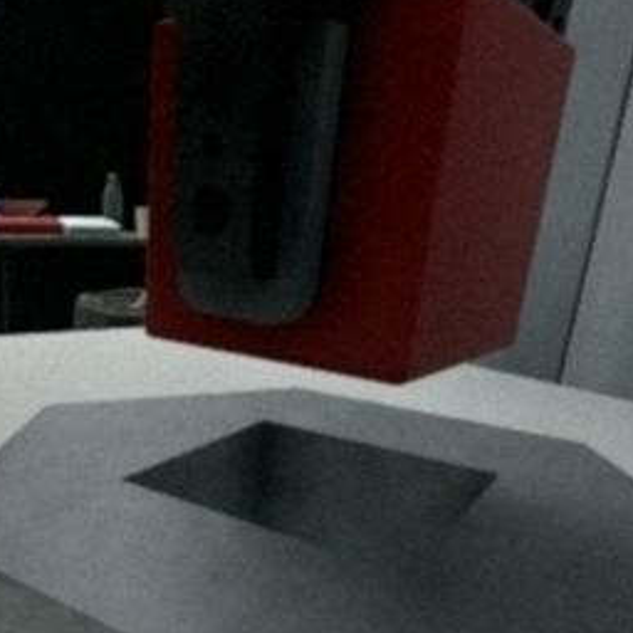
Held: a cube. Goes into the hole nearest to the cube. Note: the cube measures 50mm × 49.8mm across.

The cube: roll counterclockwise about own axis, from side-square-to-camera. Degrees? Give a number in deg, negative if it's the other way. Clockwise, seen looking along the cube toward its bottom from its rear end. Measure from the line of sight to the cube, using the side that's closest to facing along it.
-28.2
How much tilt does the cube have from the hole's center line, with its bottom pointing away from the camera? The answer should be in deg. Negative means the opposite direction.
-0.2
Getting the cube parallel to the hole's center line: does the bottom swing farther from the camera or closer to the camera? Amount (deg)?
farther, 0.2 degrees
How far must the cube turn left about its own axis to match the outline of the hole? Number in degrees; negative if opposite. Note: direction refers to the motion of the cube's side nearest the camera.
-4.9
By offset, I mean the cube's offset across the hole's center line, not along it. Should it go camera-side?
Yes.
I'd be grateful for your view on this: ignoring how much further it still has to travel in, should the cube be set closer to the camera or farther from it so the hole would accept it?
closer
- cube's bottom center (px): [331, 343]
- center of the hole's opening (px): [317, 476]
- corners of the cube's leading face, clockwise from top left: [141, 337], [290, 316], [515, 349], [401, 389]
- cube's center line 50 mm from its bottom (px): [369, 33]
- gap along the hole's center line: 24 mm
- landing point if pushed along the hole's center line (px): [316, 465]
